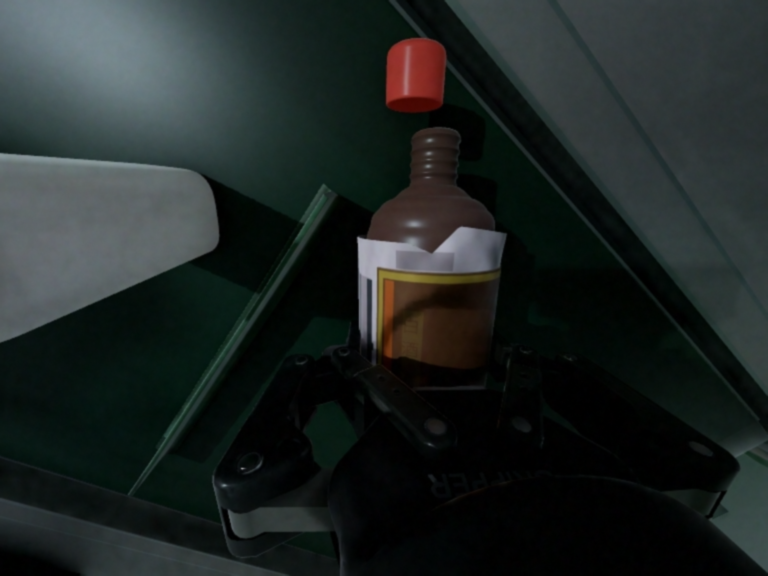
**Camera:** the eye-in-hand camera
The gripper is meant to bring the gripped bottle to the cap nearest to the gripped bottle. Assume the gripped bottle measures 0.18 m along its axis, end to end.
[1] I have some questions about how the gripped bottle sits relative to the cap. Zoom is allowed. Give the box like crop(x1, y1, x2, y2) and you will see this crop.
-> crop(260, 20, 550, 310)
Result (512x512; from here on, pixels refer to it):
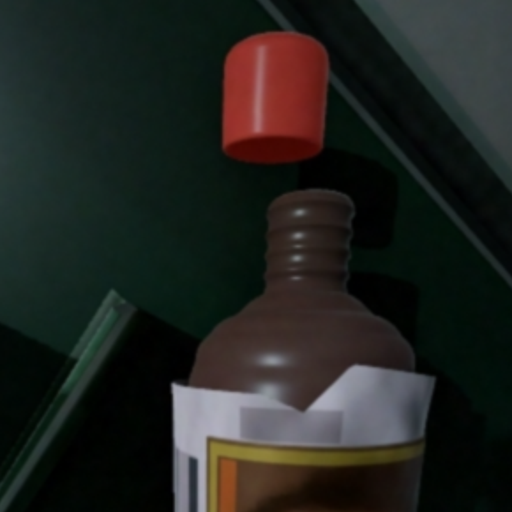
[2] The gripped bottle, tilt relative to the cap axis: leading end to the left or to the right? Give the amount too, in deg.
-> left, 1°
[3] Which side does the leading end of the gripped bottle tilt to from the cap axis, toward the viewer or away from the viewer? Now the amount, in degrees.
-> away, 9°
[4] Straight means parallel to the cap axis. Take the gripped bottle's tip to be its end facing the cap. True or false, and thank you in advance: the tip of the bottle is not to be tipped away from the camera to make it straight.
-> True
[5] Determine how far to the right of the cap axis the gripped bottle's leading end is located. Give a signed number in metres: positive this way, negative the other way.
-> 0.0115
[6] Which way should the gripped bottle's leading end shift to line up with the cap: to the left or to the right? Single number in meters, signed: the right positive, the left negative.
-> -0.0115
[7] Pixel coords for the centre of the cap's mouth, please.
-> [271, 151]
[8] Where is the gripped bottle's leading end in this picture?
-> [310, 204]
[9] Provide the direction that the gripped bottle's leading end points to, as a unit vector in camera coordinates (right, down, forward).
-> [0.02, -0.97, -0.24]
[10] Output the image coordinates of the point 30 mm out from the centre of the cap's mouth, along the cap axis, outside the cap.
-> [266, 269]
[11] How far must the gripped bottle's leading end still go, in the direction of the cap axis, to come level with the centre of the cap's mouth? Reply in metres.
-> 0.0134 m
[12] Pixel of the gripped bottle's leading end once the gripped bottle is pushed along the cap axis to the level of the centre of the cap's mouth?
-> [315, 145]
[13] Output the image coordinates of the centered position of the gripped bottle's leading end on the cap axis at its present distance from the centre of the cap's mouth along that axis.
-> [269, 206]
